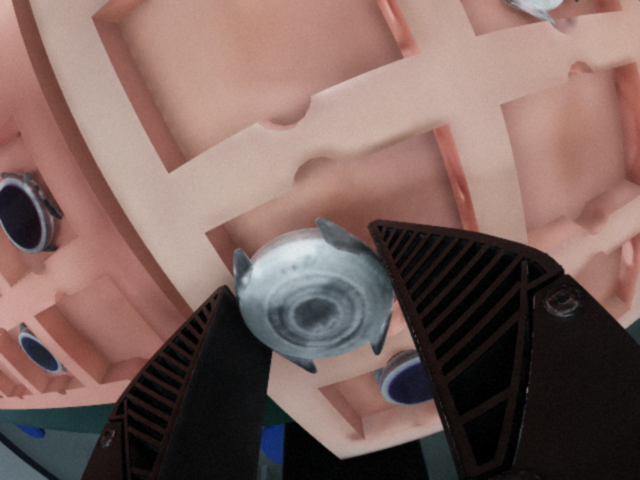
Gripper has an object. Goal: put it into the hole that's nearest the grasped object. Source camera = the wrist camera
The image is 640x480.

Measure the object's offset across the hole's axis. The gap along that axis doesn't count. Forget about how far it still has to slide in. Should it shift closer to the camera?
Yes
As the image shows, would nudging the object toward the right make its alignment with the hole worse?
No
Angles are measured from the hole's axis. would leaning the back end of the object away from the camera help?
no
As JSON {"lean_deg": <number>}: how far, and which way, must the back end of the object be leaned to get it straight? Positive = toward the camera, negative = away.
{"lean_deg": 2}
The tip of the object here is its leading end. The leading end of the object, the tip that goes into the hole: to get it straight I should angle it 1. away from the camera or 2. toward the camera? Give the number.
1
